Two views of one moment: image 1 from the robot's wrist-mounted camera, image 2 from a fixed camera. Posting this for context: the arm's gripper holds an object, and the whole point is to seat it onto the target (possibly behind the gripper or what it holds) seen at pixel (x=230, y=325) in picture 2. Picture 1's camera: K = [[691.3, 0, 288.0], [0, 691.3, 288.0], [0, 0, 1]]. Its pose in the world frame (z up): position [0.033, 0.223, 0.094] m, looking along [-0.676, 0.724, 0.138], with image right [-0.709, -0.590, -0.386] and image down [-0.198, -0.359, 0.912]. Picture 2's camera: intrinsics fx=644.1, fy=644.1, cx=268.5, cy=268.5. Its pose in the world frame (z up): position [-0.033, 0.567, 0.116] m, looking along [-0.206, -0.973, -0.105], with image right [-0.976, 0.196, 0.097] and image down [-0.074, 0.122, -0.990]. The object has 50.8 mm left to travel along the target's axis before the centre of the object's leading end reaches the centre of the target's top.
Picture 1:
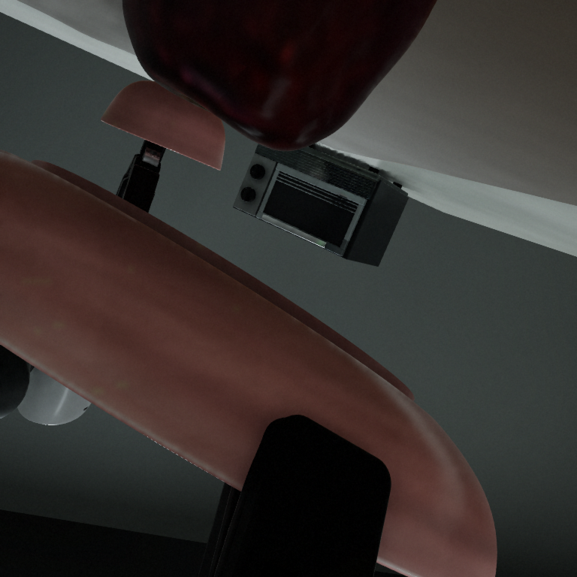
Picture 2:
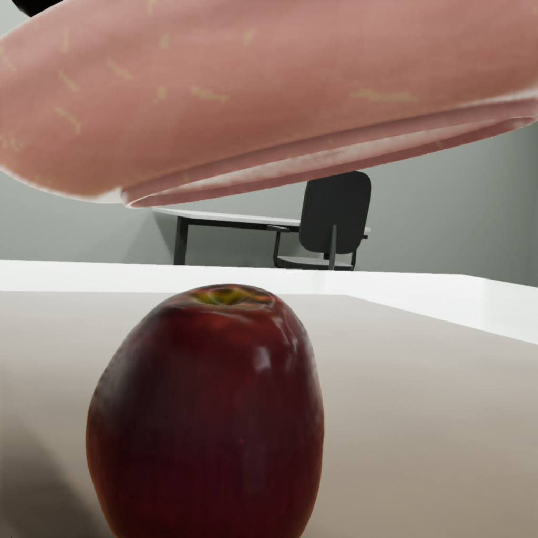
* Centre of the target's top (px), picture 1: [237, 85]
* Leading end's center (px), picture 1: [226, 286]
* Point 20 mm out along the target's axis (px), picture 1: [207, 161]
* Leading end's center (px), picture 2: [326, 168]
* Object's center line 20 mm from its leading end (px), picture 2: [313, 102]
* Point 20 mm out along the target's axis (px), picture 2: [236, 261]
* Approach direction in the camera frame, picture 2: [-0.10, 0.99, 0.11]
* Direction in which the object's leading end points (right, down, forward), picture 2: [0.20, 0.98, 0.08]
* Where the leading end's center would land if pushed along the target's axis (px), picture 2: [309, 332]
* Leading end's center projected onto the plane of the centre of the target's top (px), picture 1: [294, 118]
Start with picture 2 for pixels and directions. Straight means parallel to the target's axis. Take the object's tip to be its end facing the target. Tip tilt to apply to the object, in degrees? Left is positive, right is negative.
+17.3°
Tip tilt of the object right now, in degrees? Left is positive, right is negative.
-17.3°
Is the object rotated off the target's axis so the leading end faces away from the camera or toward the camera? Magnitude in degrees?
Toward, 1.3 deg
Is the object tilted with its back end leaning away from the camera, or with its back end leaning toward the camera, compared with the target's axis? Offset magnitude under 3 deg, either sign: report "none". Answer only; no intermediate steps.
none
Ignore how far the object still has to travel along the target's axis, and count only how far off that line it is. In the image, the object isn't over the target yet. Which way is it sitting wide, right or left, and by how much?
Right, 24.5 mm
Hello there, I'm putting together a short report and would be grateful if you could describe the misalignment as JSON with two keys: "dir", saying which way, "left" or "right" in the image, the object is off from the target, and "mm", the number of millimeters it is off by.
{"dir": "right", "mm": 24.5}
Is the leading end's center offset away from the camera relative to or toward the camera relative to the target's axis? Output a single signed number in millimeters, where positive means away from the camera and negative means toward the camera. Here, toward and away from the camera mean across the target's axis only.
0.7
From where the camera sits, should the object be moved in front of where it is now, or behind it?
in front
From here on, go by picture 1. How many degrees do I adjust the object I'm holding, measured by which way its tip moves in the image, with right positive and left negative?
-10.5°
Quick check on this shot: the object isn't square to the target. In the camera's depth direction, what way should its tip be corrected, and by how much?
Toward the camera, 13.9°
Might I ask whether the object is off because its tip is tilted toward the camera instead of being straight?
No
